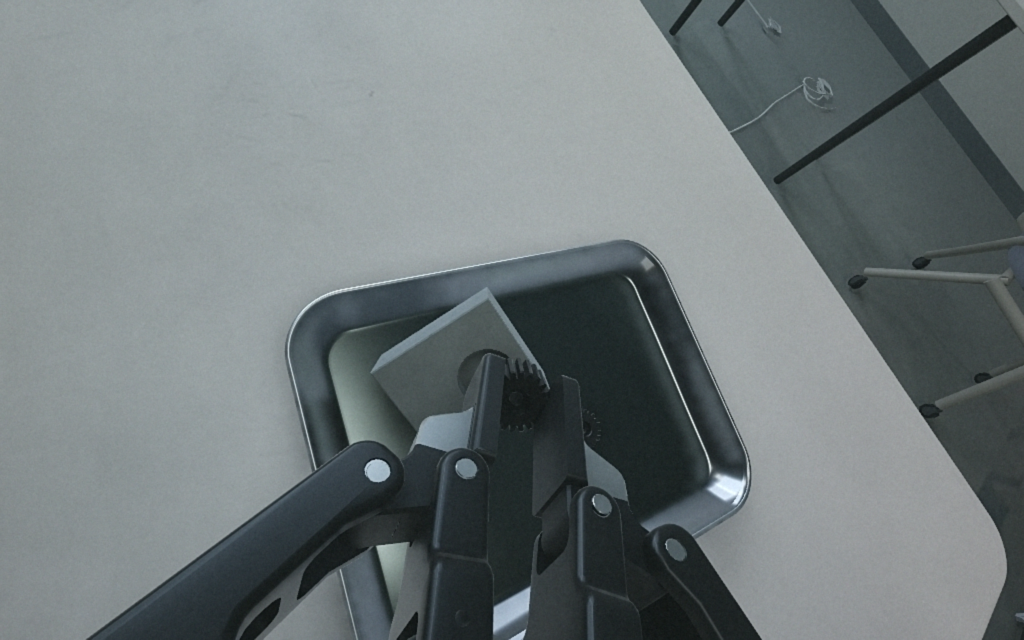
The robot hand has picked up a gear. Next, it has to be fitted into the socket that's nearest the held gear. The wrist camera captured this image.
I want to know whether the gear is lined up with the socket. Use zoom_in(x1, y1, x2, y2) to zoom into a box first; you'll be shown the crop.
zoom_in(410, 250, 610, 450)
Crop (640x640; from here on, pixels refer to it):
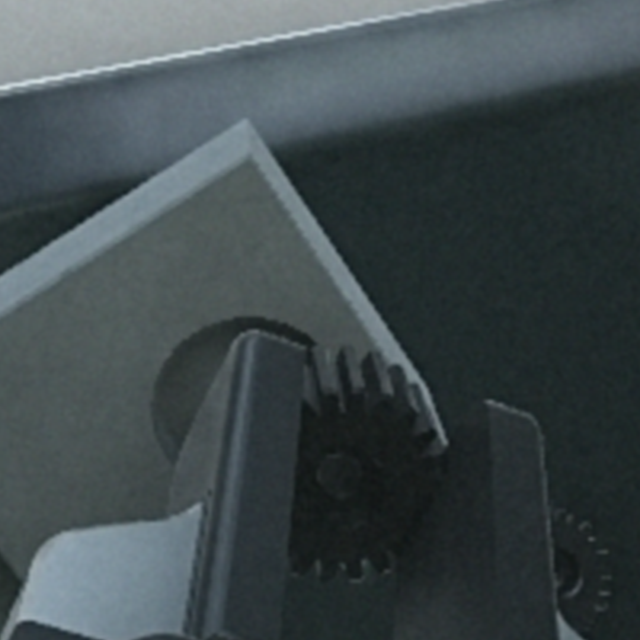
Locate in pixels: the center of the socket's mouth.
[248, 408]
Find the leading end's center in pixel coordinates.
[332, 436]
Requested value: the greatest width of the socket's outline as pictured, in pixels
194 px
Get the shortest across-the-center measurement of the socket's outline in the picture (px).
179 px
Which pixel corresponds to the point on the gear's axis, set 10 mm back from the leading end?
[340, 480]
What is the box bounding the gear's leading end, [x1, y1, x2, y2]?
[230, 342, 433, 526]
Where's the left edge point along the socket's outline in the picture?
[151, 420]
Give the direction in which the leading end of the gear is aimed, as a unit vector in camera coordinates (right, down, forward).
[-0.08, -0.30, 0.95]
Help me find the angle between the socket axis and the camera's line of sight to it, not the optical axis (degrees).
23 deg
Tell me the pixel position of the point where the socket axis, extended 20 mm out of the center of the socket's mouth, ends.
[251, 480]
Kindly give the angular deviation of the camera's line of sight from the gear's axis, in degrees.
26 deg
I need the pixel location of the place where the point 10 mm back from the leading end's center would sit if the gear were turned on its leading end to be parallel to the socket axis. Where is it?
[339, 477]
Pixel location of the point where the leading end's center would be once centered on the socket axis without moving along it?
[251, 488]
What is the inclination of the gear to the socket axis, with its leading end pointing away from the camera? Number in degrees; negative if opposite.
-2
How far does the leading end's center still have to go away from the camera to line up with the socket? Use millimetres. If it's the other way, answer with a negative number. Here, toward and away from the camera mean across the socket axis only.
5
